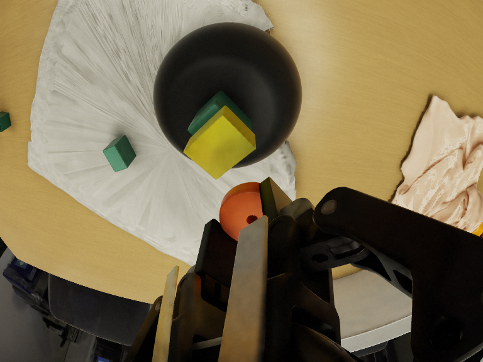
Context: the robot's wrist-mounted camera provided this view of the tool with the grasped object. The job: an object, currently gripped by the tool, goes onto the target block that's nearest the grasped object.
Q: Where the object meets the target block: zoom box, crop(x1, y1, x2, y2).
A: crop(100, 30, 340, 270)
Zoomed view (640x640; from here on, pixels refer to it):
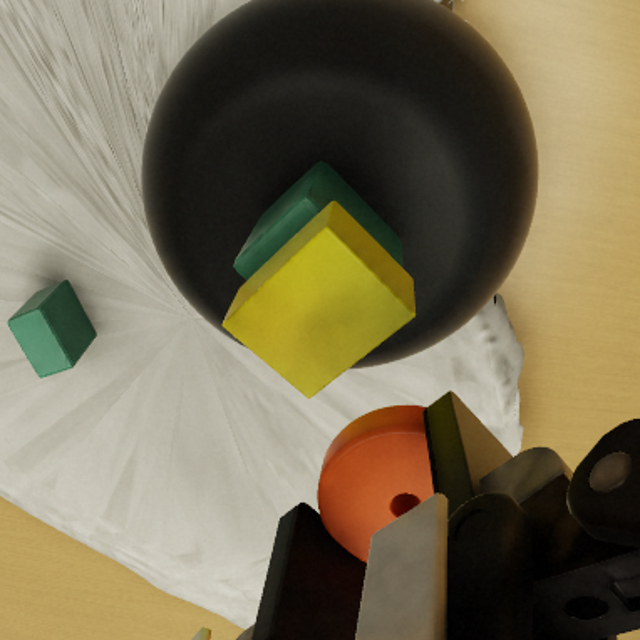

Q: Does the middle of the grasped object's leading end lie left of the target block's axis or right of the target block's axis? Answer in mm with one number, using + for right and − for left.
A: 22.3

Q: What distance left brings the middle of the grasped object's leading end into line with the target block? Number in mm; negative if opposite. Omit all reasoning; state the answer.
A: 22.3

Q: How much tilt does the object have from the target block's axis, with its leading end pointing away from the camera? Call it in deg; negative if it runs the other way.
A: 10

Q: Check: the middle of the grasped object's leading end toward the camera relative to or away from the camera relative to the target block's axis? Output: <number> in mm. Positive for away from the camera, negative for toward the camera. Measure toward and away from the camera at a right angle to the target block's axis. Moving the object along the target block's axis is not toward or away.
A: 22.0

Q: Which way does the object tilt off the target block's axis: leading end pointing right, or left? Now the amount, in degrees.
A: right, 1 degree

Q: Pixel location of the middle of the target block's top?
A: (316, 320)

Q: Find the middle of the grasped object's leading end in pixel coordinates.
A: (405, 476)

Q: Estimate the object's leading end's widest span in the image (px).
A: 165 px

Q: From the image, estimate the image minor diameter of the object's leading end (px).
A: 138 px

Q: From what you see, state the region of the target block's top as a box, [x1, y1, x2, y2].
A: [219, 225, 418, 401]

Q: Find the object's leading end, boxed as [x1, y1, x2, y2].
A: [322, 402, 487, 541]

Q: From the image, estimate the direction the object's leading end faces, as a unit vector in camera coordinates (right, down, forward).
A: [0.03, -0.44, 0.90]

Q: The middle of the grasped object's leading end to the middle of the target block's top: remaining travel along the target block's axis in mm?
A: 26.0 mm

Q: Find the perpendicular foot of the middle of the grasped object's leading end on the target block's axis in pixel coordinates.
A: (302, 385)

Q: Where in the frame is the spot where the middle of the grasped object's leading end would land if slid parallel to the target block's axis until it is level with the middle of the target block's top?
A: (403, 404)

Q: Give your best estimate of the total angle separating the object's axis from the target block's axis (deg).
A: 10 degrees
